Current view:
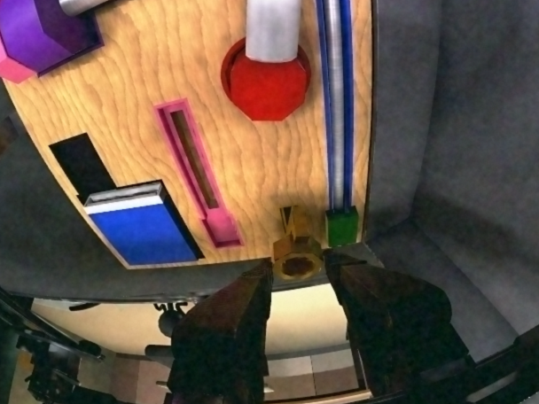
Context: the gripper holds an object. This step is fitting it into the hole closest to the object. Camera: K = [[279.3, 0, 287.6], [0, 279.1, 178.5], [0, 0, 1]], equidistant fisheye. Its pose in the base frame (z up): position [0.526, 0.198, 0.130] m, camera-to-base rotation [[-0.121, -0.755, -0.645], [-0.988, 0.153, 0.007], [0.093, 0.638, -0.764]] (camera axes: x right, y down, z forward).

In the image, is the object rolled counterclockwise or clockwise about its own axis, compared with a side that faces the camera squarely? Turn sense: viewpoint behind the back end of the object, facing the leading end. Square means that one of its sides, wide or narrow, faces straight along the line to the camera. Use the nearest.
Clockwise

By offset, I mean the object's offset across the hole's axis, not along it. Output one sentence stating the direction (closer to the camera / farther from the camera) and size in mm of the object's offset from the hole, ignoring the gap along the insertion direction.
The object is 2.7 mm closer to the camera.

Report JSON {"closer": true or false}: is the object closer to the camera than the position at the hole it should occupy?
{"closer": true}

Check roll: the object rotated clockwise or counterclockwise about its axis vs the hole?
Clockwise

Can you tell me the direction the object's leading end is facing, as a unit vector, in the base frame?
[-0.02, -0.01, -1.00]

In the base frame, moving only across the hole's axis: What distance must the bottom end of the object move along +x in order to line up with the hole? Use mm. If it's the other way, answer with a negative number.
-2.7

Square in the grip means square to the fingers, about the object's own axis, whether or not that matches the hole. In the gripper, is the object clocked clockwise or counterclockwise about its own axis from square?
Clockwise
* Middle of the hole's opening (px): (292, 229)
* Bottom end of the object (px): (292, 227)
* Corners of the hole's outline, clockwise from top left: (280, 208), (297, 205), (303, 246), (288, 248)
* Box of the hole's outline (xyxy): [280, 205, 303, 248]
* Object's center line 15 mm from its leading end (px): (295, 247)
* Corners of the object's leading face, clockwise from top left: (291, 205), (304, 206), (293, 246), (283, 245)
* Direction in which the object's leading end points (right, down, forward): [-0.08, -0.63, 0.78]
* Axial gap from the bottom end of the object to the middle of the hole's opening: 1.0 mm
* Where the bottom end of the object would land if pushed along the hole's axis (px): (292, 226)
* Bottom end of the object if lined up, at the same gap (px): (293, 230)
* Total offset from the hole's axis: 2.7 mm
